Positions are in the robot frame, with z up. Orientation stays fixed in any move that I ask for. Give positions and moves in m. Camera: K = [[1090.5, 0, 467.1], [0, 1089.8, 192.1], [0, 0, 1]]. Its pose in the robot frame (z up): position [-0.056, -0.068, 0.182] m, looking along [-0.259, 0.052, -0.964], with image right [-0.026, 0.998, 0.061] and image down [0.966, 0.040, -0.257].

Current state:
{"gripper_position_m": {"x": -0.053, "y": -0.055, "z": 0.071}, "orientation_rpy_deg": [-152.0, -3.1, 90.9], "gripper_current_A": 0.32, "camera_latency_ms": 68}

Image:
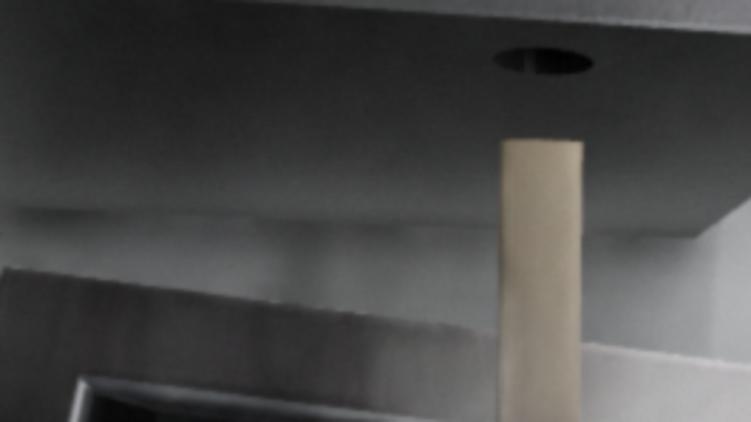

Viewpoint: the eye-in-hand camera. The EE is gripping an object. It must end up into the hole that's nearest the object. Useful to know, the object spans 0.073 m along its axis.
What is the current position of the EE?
{"x": -0.053, "y": -0.055, "z": 0.071}
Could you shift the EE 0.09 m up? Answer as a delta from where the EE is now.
{"x": 0.000, "y": 0.000, "z": 0.090}
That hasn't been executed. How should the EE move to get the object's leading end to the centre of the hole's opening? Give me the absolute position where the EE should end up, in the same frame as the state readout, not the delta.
{"x": -0.062, "y": -0.055, "z": 0.070}
